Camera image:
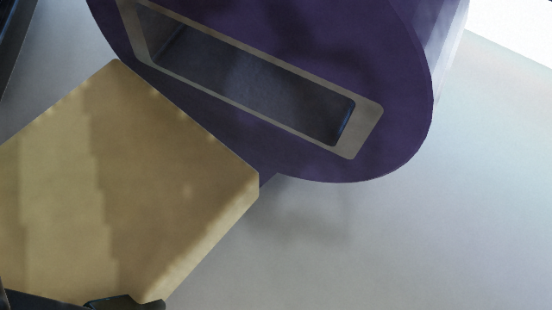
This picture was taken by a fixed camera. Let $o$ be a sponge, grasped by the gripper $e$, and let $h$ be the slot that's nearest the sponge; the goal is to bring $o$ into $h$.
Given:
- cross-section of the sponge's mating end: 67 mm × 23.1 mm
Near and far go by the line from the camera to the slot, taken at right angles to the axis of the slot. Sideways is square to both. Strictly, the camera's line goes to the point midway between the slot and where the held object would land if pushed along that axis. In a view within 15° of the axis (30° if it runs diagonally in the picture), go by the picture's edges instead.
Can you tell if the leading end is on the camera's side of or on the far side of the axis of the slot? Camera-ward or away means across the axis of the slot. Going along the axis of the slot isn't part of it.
far side
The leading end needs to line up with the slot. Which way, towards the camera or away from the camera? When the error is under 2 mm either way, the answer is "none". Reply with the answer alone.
towards
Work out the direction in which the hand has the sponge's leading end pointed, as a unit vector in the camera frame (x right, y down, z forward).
[0.64, -0.69, 0.33]
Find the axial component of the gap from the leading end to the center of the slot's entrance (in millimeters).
13 mm
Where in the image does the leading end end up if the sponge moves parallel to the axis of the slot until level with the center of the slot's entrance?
(208, 99)
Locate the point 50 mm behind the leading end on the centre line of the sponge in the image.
(73, 234)
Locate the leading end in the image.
(189, 126)
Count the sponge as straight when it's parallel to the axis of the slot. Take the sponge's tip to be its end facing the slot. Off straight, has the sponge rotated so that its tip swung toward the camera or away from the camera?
Toward the camera
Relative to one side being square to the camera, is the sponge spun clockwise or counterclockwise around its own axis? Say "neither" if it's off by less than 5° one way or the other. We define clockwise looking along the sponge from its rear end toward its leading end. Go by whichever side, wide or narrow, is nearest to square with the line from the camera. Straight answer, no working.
counterclockwise
